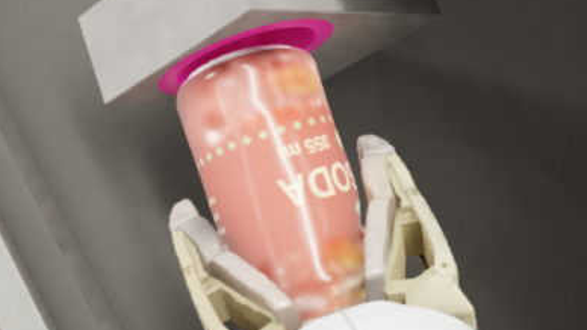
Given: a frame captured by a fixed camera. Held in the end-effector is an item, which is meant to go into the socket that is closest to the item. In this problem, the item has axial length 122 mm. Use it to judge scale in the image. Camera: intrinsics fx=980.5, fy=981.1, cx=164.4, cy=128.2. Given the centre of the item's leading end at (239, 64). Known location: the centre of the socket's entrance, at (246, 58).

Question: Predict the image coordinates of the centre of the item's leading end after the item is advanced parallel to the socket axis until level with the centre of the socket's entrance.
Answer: (238, 64)
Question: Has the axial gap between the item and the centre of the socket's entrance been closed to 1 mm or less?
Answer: Yes
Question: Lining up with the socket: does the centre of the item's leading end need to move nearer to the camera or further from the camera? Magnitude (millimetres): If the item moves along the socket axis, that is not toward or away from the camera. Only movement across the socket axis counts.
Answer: Unclear from this view: somewhere between 12 mm nearer and 0 mm. I'd look again from closer, or from another side.
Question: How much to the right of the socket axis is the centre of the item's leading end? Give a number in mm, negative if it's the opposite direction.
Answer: -4
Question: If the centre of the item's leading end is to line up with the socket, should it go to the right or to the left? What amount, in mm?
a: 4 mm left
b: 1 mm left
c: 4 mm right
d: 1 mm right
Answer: c
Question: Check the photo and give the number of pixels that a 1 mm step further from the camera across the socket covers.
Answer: 0.6
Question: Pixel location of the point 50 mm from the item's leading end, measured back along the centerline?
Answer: (274, 166)
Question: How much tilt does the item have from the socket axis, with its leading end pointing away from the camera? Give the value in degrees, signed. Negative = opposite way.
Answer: 0
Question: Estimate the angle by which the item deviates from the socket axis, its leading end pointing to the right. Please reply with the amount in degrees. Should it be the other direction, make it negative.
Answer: 0
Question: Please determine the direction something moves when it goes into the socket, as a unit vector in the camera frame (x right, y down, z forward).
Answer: [-0.30, -0.93, 0.22]
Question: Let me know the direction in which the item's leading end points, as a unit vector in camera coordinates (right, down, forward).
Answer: [-0.30, -0.93, 0.22]
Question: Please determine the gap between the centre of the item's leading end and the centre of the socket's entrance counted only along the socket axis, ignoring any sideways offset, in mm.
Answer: 0 mm
